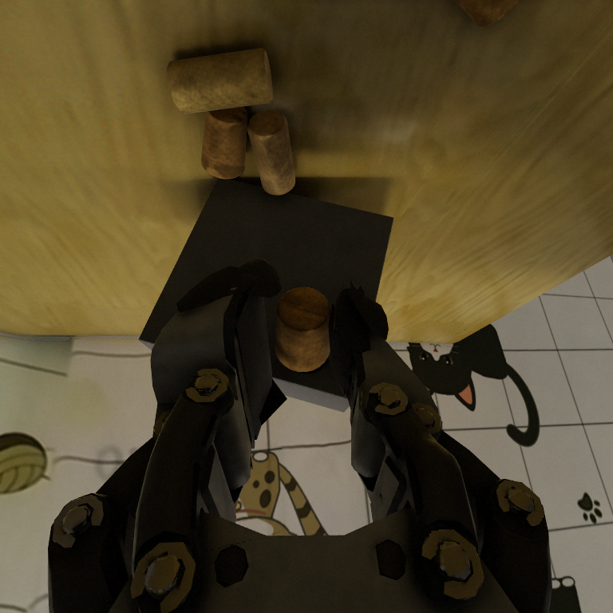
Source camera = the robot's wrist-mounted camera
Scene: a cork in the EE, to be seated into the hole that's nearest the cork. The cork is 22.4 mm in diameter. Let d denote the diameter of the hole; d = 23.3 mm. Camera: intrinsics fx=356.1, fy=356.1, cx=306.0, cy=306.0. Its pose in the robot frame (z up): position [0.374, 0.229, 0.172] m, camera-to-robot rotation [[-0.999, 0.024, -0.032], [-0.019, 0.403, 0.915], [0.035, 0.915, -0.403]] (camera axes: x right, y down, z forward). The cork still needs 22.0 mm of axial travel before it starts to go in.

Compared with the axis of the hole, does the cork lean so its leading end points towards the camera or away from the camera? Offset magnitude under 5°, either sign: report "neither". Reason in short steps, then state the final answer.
If it were straight, the cork would be seen about 17° from end-on
It's seen about 25° from end-on
Its tail end leans 25 - 17 = 8° away from the camera, so its leading end points towards the camera
Answer: Towards

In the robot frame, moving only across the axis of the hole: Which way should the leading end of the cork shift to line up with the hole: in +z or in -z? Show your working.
Move right ≈ 1.9 mm, along [-1.00, 0.00, 0.08]
Move away from the camera ≈ 5.9 mm, along [-0.08, 0.00, -1.00]
z: 1.9 × 0.08 + 5.9 × -1.0 = -5.7 mm
Answer: -z

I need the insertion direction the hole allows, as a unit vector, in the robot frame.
[0.00, 1.00, 0.00]

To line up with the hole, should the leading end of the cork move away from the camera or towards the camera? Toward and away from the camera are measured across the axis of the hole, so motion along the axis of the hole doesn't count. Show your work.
Leading end at [302, 346], hole at [306, 348]
Gap along the axis ≈ 22.0 mm
Pushed straight in, it lands at [302, 360]
Its miss has a component of 12.2 px towards the camera
Scale that way ≈ 2.07 px/mm
Offset = 12.2 / 2.07 = 5.9 mm
Answer: Away

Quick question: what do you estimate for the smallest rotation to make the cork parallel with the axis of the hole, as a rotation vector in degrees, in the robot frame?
[-7, 0, 0]

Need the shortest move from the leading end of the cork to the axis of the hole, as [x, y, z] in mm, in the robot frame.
[-2.4, 0.0, -5.7]

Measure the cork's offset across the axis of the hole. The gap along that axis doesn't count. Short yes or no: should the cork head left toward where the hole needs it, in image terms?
No

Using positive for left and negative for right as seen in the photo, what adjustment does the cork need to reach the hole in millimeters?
-1.9 mm

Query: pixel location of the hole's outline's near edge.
[305, 373]

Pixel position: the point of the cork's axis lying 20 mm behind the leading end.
[303, 322]

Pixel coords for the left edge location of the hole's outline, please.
[281, 347]

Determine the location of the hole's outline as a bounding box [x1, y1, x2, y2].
[281, 325, 331, 373]

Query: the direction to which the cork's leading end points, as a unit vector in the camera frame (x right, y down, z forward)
[-0.02, 0.52, 0.85]

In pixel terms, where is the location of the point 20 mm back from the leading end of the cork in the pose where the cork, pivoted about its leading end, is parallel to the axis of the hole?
[303, 329]
